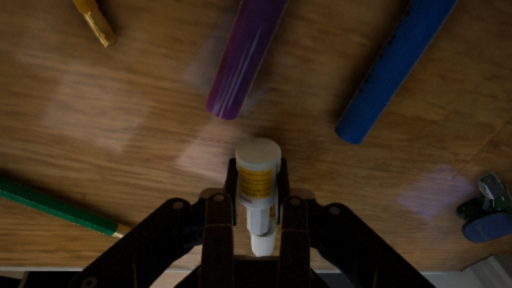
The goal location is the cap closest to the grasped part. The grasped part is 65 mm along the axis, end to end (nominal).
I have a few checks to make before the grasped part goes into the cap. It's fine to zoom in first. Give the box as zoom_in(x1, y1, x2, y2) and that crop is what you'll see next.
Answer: zoom_in(200, 160, 320, 280)
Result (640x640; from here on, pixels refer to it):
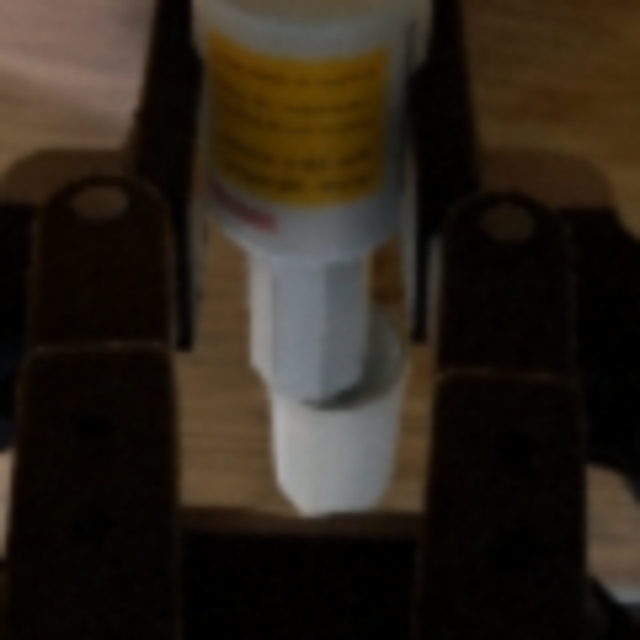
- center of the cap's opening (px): (336, 347)
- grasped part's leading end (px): (309, 354)
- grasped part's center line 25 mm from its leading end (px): (310, 214)
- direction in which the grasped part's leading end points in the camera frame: [0.00, 0.81, 0.58]
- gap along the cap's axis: 8 mm
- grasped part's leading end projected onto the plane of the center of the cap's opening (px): (309, 392)
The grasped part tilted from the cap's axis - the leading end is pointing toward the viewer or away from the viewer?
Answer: toward
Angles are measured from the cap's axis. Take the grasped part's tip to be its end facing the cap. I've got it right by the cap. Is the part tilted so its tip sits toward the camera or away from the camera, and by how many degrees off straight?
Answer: Tip toward the camera, 5°
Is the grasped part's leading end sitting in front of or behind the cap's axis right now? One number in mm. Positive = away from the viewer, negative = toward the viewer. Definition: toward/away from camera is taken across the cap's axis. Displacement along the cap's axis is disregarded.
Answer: -7
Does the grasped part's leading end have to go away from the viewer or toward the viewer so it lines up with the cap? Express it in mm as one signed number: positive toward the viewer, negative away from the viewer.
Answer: -7
